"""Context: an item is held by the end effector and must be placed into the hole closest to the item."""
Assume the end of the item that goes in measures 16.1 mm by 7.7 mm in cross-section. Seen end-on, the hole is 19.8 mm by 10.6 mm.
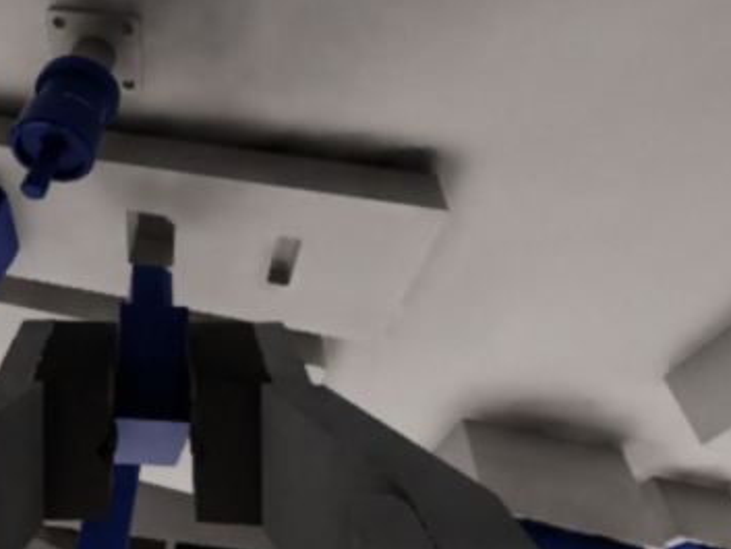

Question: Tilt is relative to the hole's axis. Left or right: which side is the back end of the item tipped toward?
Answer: Right
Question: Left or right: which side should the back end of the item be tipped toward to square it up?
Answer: Left
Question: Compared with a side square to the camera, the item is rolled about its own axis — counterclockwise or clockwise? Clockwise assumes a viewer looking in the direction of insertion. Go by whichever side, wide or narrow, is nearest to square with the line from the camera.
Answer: clockwise
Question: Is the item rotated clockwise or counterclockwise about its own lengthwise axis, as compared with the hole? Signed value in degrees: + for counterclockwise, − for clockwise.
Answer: -6
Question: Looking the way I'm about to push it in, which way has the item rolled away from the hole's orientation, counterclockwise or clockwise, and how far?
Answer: Clockwise, 6°.
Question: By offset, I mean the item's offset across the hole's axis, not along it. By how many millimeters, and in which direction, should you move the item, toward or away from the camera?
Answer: 4.5 mm away from the camera
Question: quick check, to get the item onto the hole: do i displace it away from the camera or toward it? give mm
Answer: away from the camera, 4.5 mm
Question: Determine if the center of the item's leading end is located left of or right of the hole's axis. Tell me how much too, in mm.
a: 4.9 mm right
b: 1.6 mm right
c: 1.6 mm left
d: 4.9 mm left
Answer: b
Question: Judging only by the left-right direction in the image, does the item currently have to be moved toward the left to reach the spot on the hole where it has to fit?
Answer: Yes
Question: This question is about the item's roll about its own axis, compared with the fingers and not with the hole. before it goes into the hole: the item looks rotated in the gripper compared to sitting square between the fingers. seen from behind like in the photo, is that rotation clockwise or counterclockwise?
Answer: clockwise
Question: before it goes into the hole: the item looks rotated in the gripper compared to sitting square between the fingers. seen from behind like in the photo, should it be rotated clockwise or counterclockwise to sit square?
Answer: counterclockwise
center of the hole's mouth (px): (150, 242)
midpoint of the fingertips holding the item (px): (153, 360)
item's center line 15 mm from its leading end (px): (148, 372)
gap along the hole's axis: 13.0 mm
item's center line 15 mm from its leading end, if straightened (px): (132, 369)
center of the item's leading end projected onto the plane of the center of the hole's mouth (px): (160, 232)
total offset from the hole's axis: 4.7 mm
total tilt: 10 degrees
